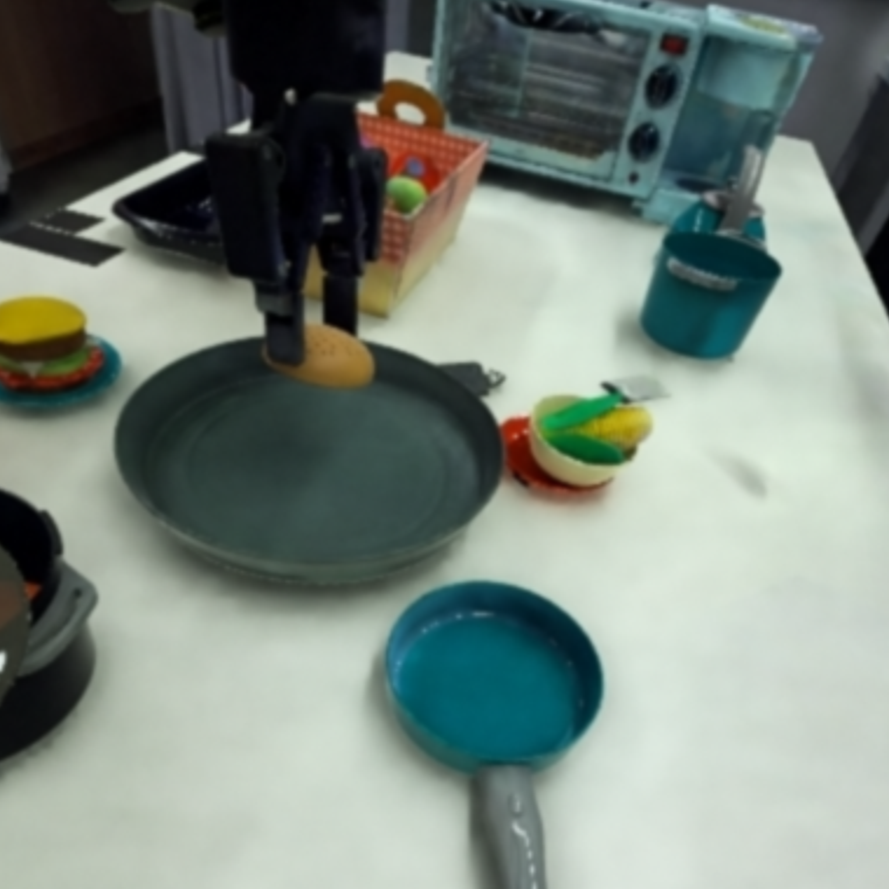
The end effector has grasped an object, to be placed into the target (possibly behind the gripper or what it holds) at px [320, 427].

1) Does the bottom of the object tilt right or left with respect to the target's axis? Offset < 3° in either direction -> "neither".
Left
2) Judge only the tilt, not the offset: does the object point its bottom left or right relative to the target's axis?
Left
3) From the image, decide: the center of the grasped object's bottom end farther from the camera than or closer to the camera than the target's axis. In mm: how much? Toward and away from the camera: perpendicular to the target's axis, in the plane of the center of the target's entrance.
Can't tell exactly from this view: probably between 0 mm and 11 mm farther. I'd look again from closer, or from another side.
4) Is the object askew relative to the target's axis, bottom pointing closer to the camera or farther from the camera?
Closer
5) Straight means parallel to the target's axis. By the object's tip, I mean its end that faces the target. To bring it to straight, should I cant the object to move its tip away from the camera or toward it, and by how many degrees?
Tip away from the camera, 11.1°
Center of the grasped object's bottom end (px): [318, 366]
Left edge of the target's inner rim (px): [120, 421]
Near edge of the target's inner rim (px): [323, 559]
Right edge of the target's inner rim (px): [499, 432]
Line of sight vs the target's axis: 56.0°
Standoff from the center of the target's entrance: 42 mm
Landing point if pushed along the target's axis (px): [319, 425]
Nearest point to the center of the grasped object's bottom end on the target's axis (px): [318, 368]
